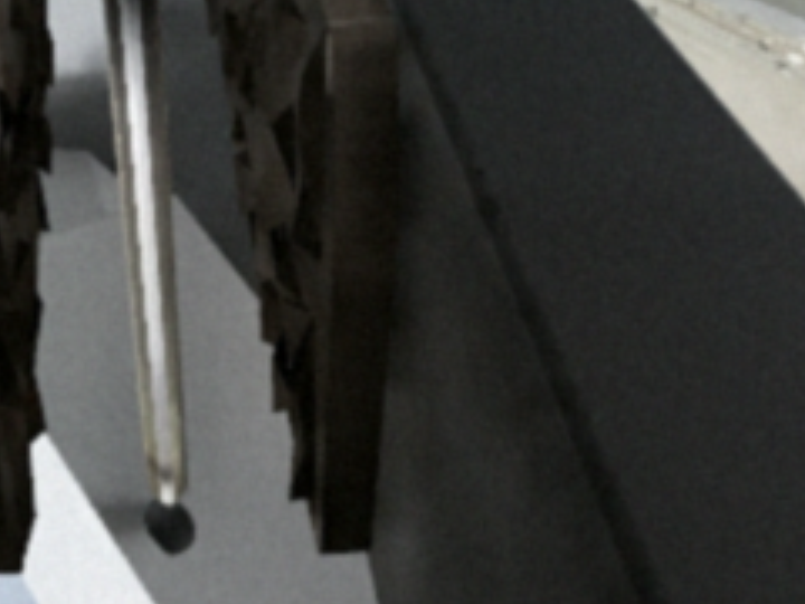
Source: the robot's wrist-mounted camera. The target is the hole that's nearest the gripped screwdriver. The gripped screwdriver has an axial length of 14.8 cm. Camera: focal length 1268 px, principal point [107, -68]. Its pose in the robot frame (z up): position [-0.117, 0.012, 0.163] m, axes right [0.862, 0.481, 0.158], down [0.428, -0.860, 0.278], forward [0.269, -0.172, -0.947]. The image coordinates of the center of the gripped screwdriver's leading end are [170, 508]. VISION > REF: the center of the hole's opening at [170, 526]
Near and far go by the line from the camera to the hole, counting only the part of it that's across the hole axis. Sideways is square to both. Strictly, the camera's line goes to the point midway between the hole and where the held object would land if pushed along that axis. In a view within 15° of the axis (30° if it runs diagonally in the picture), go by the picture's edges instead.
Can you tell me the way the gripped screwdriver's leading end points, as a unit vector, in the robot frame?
[0.56, -0.76, -0.32]
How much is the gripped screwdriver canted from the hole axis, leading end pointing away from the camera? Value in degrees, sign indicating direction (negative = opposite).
18
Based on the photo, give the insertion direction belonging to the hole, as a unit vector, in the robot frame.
[0.13, -0.93, -0.34]
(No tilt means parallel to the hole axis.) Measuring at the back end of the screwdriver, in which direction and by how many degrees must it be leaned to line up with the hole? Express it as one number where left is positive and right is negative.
-20°
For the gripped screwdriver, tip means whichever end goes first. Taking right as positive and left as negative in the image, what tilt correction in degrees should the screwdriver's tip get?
-20°
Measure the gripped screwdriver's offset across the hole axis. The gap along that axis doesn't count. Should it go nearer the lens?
Yes
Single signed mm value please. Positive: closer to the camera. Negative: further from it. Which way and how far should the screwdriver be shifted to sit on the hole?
2
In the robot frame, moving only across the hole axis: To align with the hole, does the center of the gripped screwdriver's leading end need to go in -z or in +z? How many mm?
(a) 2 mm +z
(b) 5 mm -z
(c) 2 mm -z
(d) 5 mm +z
a
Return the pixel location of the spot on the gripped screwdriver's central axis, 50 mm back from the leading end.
[144, 173]
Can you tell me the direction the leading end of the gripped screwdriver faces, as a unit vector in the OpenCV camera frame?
[0.07, 0.81, 0.59]
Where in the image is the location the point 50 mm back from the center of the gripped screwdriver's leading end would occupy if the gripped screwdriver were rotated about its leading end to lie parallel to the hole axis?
[417, 193]
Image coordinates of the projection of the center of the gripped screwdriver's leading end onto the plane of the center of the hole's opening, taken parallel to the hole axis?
[169, 509]
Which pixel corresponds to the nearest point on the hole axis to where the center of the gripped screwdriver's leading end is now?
[170, 525]
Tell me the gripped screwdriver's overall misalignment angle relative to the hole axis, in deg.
27 degrees
